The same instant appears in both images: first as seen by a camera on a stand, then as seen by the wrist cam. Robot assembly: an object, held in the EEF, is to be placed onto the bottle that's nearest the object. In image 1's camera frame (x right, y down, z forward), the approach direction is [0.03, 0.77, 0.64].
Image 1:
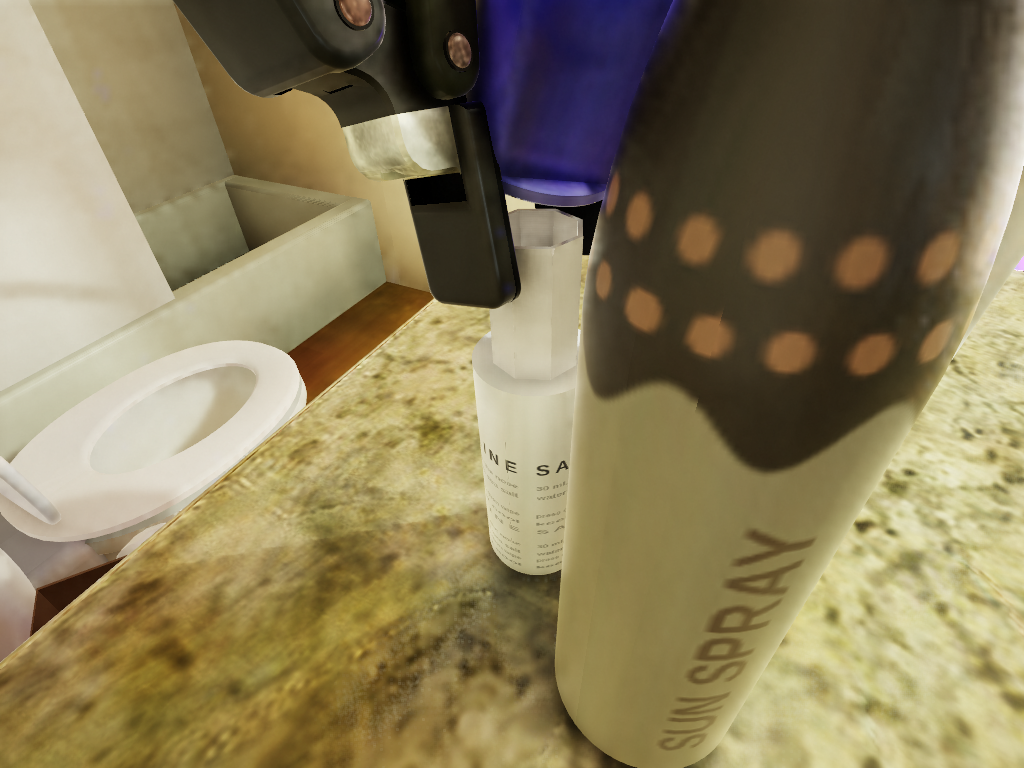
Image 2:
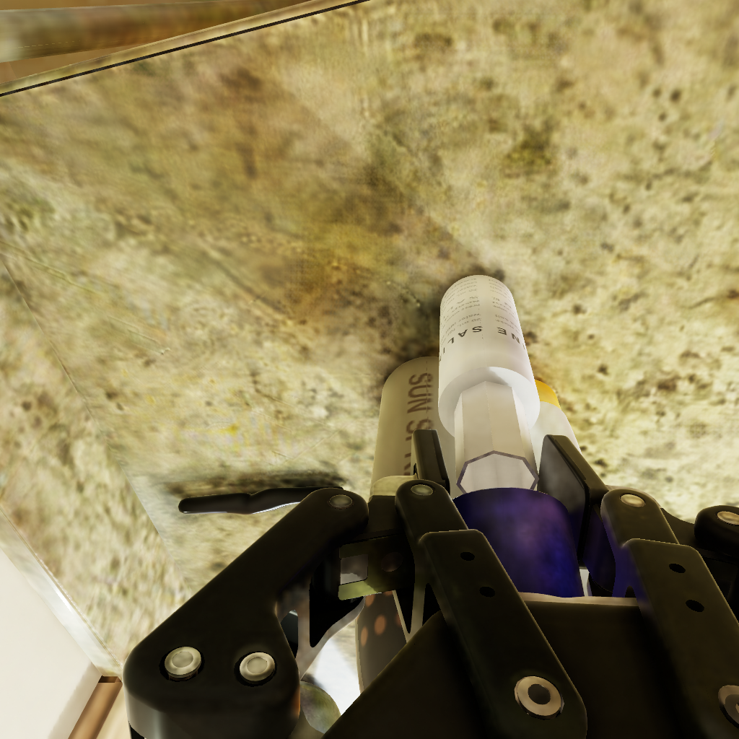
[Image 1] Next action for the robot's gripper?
Swing the object's back end 13.9 deg left and 6.9 deg away from the camera, pivoting on its leading end. Then push it straight on.
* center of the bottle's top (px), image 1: (534, 227)
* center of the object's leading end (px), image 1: (535, 163)
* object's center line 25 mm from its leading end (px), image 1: (568, 29)
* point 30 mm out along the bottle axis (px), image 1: (533, 80)
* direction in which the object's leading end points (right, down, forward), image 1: [-0.21, 0.67, 0.71]
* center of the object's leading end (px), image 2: (500, 519)
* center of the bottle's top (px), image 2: (496, 481)
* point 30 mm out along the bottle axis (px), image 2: (506, 566)
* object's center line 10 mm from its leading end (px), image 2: (504, 555)
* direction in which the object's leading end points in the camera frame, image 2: [0.06, -0.73, 0.68]
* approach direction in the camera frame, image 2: [0.12, -0.53, 0.84]
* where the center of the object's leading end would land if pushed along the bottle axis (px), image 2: (496, 482)
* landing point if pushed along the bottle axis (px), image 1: (535, 228)
